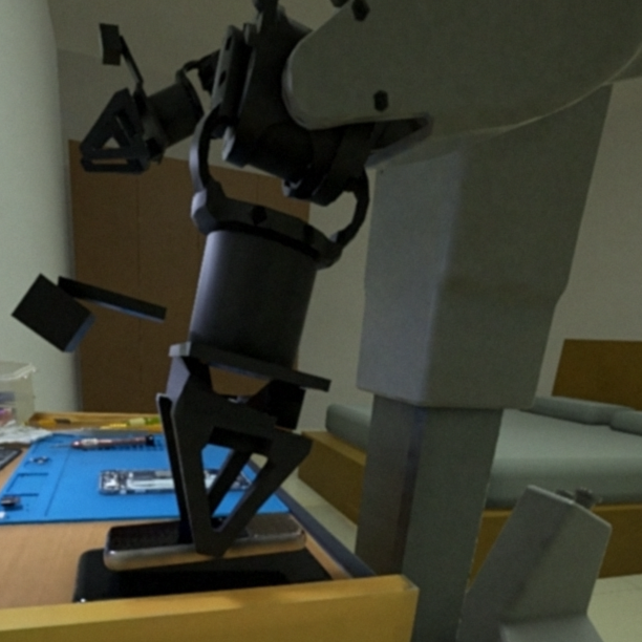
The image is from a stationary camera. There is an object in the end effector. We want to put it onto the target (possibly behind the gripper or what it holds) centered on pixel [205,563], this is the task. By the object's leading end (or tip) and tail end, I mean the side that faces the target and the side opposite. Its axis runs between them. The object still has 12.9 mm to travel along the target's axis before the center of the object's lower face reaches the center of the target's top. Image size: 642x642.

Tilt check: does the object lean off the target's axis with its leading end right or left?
right
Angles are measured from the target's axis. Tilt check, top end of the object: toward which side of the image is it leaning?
Left
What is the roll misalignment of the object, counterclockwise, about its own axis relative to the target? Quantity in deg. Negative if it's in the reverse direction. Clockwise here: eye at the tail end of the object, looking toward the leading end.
-1
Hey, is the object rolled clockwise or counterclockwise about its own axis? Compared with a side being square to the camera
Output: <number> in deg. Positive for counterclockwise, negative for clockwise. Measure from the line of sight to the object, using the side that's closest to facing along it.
7
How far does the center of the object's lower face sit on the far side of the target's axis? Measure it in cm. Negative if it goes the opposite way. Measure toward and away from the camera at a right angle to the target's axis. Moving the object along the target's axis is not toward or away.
-0.44
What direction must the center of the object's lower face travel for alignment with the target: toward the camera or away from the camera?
away
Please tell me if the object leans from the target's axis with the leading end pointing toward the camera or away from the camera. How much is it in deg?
toward, 2°
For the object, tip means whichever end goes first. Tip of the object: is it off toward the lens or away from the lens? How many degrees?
Toward the lens, 2°
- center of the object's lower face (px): (207, 546)
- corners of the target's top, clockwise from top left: (80, 547), (298, 535), (338, 581), (71, 604)
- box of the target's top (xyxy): [71, 535, 338, 604]
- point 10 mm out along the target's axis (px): (205, 548)
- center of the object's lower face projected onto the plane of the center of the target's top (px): (206, 567)
